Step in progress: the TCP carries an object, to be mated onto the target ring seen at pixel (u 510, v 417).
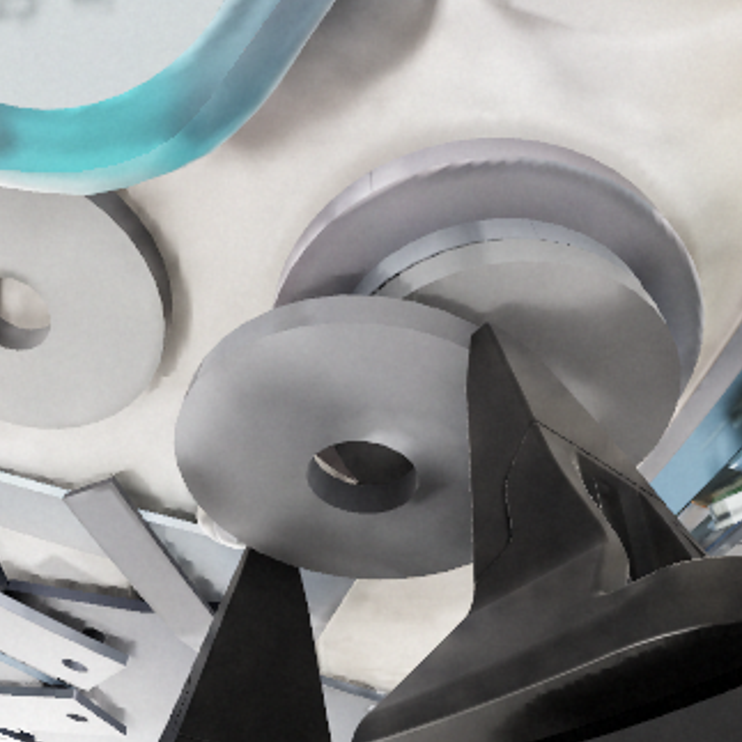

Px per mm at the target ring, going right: 4.8
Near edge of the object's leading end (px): (327, 296)
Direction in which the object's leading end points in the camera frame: [0.08, -0.77, 0.63]

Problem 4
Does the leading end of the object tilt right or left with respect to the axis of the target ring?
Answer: Right

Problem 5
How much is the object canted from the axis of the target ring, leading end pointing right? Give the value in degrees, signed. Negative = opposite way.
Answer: +5
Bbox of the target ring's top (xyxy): [329, 260, 681, 524]
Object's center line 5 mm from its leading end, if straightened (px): (365, 469)
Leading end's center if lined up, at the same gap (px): (514, 435)
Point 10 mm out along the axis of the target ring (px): (518, 453)
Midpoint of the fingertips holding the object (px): (364, 465)
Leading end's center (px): (365, 450)
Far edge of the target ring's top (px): (508, 523)
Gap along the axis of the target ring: 5 mm
